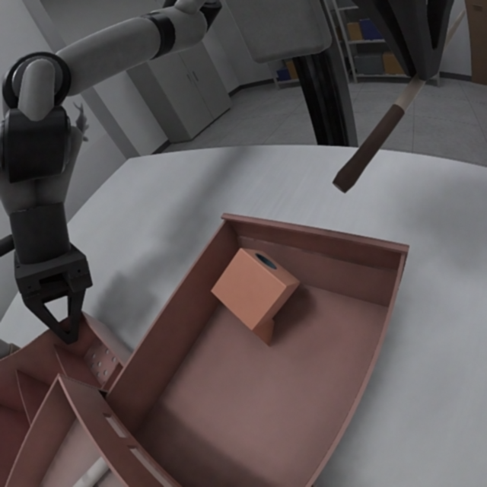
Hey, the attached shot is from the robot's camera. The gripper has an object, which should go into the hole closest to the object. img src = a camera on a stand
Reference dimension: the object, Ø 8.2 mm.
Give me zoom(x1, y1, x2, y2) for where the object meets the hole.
zoom(200, 70, 460, 330)
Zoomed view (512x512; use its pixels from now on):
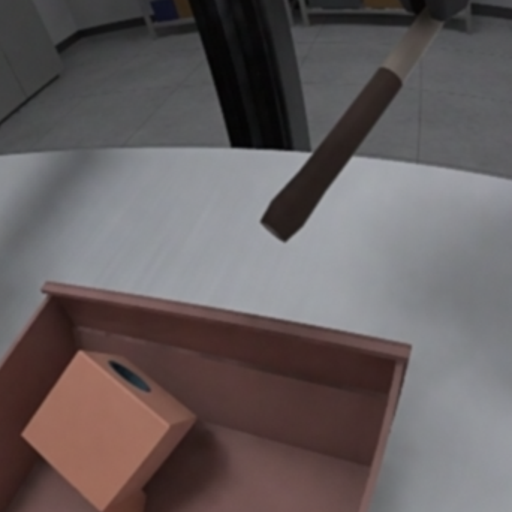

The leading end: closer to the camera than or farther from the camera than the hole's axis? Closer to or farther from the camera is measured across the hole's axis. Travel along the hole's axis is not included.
Closer

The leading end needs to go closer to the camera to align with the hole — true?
No

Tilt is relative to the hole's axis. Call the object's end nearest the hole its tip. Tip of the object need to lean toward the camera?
Yes

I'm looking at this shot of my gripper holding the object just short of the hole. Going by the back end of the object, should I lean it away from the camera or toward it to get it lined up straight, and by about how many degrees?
Away from the camera, 4°

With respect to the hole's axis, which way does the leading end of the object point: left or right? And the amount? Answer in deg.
Left, 5°
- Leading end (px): [272, 232]
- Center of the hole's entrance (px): [129, 376]
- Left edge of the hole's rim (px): [111, 363]
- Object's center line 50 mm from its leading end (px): [399, 65]
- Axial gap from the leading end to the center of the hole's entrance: 42.1 mm
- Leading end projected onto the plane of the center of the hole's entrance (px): [154, 399]
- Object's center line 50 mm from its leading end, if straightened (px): [379, 60]
